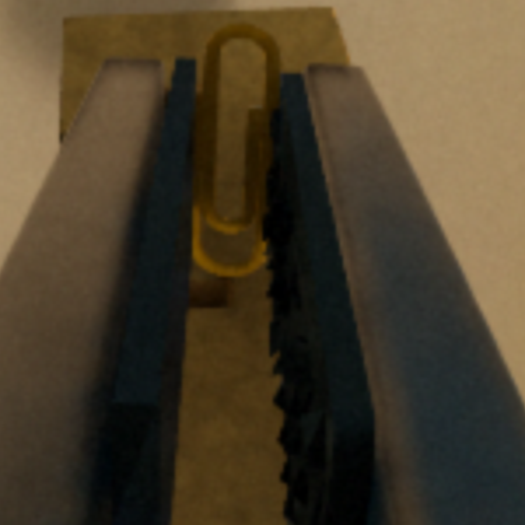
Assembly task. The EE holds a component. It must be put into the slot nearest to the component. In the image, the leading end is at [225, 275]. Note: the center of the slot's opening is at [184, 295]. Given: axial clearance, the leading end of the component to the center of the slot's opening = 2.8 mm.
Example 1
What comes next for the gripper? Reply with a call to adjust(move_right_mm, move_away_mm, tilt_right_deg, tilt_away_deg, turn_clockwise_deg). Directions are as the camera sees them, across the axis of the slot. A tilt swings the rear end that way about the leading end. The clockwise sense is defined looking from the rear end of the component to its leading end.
adjust(-4.3, -0.8, 1, -11, -16)

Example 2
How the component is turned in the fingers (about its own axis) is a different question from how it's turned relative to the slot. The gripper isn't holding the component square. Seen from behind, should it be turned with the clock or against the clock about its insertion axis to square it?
It should be turned against the clock.

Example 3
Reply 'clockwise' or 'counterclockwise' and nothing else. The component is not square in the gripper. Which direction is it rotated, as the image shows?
clockwise
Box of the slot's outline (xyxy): [132, 279, 235, 311]
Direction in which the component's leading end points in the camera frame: [-0.02, 0.88, 0.47]
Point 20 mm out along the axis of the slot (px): [185, 166]
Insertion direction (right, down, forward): [-0.03, 0.77, 0.64]
